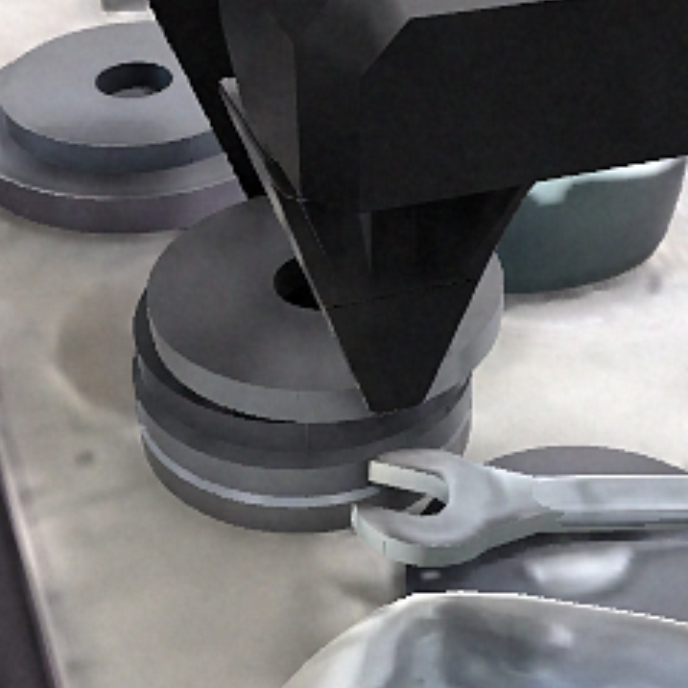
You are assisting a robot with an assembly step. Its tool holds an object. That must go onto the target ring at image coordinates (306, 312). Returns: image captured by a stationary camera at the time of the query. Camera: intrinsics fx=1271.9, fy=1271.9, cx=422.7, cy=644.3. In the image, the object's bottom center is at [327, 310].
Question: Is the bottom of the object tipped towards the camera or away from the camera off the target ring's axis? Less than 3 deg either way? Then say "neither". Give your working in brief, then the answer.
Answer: If it were straight, the object would be seen about 55° from end-on
It's seen about 56° from end-on
Its rear end leans 56 - 55 = 1° away from the camera, so its bottom points towards the camera
So: neither
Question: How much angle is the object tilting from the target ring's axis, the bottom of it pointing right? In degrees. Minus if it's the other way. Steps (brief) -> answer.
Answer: Bottom at [327, 310]
10 mm back along its center line: [324, 269]
If it were straight, that would be at [325, 269]
The difference has a component of 0.7 px left
At about 4.85 px/mm, that's 0.7 / 4.85 = 0.1 mm
Its rear end leans asin(0.1 / 10) = 1° that way, so its bottom points right
So: 1
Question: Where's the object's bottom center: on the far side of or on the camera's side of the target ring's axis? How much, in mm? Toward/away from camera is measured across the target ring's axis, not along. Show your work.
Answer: Bottom at [327, 310], target ring at [306, 312]
Gap along the axis ≈ 3.2 mm
Pushed straight on, it lands at [328, 323]
Its miss has a component of 11.6 px towards the camera
Scale that way ≈ 2.75 px/mm
Offset = 11.6 / 2.75 = 4.2 mm
So: Camera's side, 4.2 mm
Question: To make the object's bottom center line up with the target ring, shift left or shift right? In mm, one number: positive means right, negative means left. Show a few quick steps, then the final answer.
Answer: Bottom at [327, 310], target ring at [306, 312]
Gap along the axis ≈ 3.2 mm
Pushed straight on, it lands at [328, 323]
Its miss has a component of 21.7 px right
Scale that way ≈ 4.65 px/mm
Offset = 21.7 / 4.65 = 4.7 mm
So: -4.7
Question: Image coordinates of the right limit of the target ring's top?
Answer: [477, 303]
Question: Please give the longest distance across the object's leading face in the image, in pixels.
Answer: 350 px
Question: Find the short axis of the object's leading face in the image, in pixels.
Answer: 203 px
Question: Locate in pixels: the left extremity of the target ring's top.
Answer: [131, 321]
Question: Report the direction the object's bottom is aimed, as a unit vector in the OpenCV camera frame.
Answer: [0.01, 0.65, 0.76]
